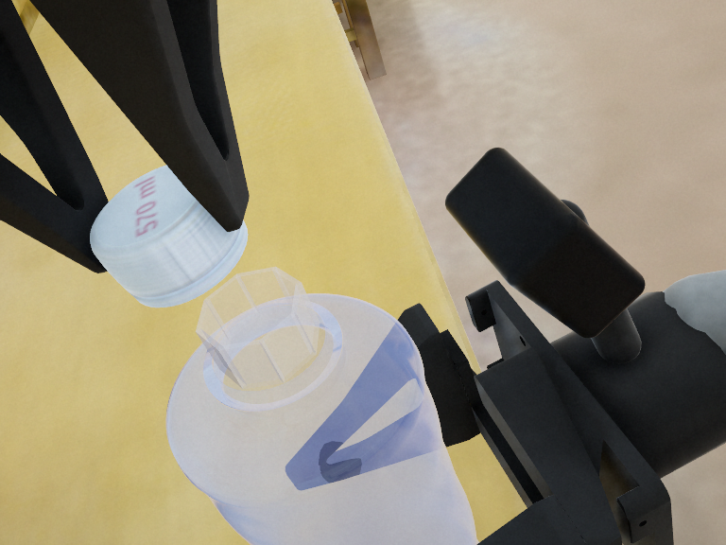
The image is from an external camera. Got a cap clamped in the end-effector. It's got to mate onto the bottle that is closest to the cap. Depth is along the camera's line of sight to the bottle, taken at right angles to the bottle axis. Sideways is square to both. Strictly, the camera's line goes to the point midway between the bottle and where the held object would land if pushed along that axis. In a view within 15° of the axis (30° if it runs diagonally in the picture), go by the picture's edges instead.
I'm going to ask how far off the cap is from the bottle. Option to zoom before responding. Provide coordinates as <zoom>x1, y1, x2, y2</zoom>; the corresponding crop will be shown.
<zoom>80, 180, 370, 470</zoom>
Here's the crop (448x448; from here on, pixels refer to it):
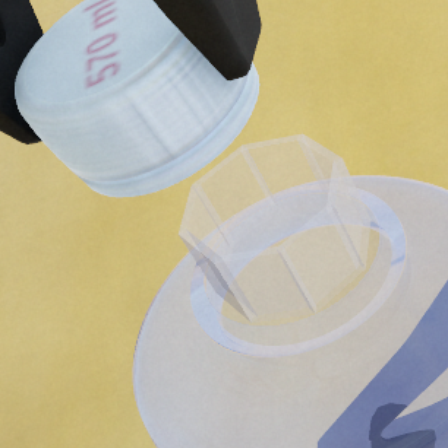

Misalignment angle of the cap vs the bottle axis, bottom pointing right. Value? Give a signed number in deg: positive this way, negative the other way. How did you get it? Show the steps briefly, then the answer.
Bottom at [170, 122]
10 mm back along its center line: [136, 77]
If it were straight, that would be at [142, 76]
The difference has a component of 6.2 px left
At about 6.67 px/mm, that's 6.2 / 6.67 = 0.9 mm
Its back end leans asin(0.9 / 10) = 5° that way, so its bottom points right
Answer: +5

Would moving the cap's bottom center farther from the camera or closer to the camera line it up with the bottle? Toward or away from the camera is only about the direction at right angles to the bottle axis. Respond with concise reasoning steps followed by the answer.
Bottom at [170, 122], bottle at [260, 195]
Gap along the axis ≈ 10.2 mm
Pushed straight on, it lands at [196, 167]
Its miss has a component of 55.4 px farther from the camera
Scale that way ≈ 3.88 px/mm
Offset = 55.4 / 3.88 = 14.3 mm
Answer: closer

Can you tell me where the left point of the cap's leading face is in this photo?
[83, 178]

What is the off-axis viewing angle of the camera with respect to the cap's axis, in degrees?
58°

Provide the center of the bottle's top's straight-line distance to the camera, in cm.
18.3 cm

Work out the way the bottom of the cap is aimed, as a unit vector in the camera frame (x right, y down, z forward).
[0.37, 0.68, 0.64]
